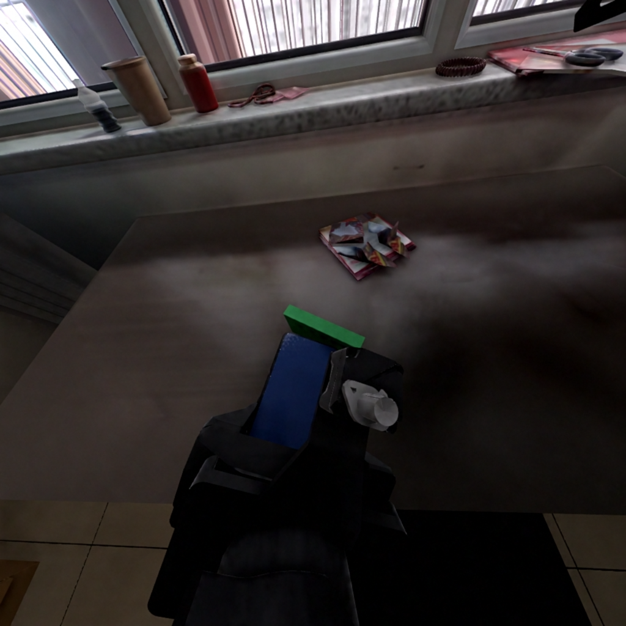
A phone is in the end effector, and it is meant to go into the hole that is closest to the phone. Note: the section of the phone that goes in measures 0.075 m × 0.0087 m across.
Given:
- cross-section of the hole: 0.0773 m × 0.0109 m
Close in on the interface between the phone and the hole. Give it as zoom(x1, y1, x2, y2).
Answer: zoom(190, 310, 400, 520)
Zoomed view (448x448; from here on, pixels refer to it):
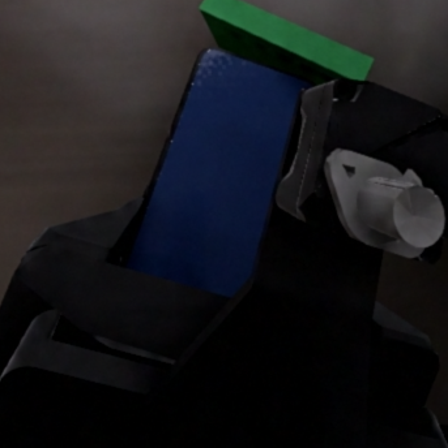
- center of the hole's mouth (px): (276, 54)
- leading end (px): (262, 64)
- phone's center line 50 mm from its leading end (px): (239, 149)
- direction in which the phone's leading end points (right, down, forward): [0.24, -0.81, 0.54]
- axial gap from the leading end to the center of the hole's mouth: 12 mm
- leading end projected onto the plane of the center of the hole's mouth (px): (272, 47)

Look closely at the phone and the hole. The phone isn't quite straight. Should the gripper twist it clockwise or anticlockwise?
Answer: anticlockwise

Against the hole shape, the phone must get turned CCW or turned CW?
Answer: CCW

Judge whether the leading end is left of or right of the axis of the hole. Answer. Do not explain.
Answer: left

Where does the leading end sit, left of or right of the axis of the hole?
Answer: left

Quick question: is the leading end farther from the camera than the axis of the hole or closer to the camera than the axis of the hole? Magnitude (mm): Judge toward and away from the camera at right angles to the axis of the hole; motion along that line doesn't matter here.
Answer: Hard to tell from this view: probably between 17 mm closer and 5 mm closer. I'd look again from closer, or from another side.

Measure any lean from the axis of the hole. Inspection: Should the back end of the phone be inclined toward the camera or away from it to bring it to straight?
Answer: The back end should be inclined 10° away from the camera.

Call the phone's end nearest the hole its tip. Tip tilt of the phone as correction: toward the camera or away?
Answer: As correction, the tip should be tilted 10° toward the camera.

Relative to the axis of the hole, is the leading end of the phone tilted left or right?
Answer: left

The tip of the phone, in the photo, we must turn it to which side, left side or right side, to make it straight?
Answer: right
